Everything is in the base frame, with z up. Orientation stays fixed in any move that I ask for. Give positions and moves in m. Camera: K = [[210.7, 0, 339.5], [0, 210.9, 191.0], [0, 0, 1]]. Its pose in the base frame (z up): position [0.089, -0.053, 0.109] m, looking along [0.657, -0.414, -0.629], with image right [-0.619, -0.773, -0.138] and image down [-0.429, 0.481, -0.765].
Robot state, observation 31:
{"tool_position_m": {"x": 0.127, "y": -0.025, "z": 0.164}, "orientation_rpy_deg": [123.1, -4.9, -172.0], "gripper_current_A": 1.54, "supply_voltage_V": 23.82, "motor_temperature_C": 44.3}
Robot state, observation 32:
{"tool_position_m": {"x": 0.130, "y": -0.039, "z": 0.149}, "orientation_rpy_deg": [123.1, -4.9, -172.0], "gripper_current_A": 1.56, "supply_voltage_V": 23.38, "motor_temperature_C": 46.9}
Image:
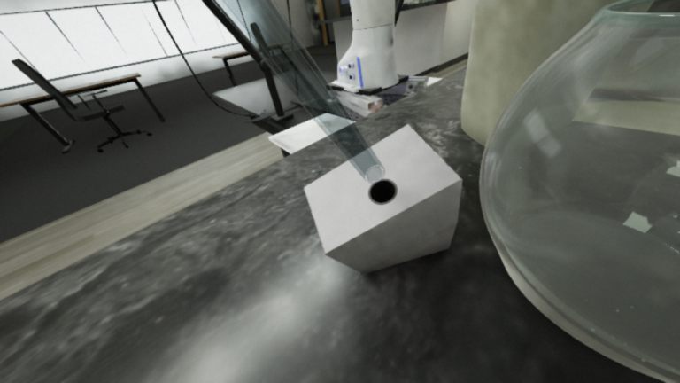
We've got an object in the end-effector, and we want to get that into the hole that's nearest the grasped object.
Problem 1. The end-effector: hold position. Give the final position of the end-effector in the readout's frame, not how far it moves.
{"x": 0.130, "y": -0.039, "z": 0.149}
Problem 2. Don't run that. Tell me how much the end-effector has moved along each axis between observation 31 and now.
{"x": 0.003, "y": -0.014, "z": -0.015}
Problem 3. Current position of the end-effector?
{"x": 0.130, "y": -0.039, "z": 0.149}
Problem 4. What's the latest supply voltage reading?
23.38 V
